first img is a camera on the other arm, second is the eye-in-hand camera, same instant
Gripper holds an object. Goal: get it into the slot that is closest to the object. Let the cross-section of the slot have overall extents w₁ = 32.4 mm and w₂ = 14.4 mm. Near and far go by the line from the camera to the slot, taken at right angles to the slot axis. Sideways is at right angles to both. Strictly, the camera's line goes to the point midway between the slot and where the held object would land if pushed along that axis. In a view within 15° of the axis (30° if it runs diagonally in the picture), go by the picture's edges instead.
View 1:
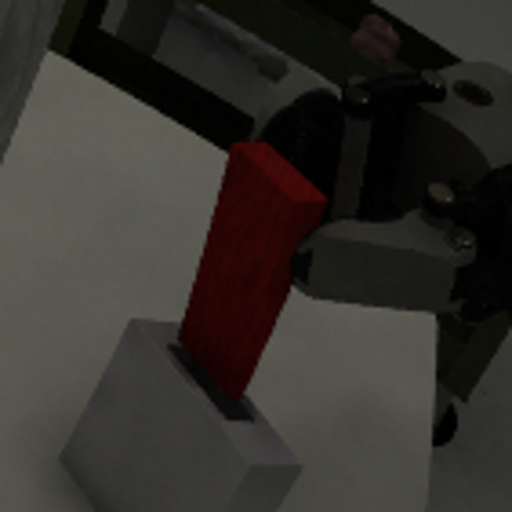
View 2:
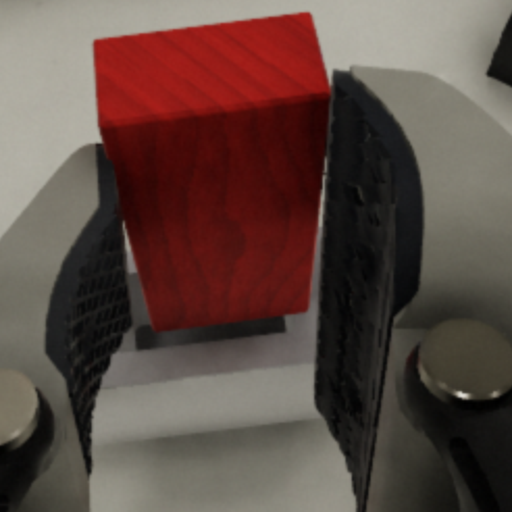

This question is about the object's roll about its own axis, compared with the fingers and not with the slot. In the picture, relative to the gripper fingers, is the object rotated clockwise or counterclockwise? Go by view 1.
It's rotated counterclockwise.
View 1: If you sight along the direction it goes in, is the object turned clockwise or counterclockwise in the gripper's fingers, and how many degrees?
Counterclockwise, 6.2 degrees
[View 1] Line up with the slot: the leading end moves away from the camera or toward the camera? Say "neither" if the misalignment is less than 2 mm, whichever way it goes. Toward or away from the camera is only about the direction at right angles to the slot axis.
Toward
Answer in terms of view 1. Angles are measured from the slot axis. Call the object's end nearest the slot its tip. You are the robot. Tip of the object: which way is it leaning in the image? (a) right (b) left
a
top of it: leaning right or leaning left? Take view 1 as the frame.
left
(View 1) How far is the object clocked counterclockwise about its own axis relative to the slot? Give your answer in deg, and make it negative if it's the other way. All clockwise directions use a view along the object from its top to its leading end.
1.0
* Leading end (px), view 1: (208, 369)
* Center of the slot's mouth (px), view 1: (211, 383)
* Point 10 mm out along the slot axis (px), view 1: (226, 355)
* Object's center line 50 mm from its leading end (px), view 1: (261, 225)
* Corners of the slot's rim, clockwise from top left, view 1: (164, 344), (195, 347), (257, 422), (227, 420)
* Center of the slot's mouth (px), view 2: (201, 302)
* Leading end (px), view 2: (229, 311)
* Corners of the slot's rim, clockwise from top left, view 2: (109, 275), (284, 253), (296, 330), (115, 353)
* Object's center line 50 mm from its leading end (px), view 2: (215, 149)
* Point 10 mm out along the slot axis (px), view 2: (197, 286)
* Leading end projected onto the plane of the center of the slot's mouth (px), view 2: (229, 312)
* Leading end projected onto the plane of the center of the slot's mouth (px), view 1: (207, 372)
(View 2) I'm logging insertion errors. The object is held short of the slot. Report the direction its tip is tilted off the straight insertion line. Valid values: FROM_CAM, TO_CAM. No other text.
TO_CAM
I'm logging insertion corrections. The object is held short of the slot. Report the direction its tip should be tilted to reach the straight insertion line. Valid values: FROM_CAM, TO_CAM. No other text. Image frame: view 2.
FROM_CAM
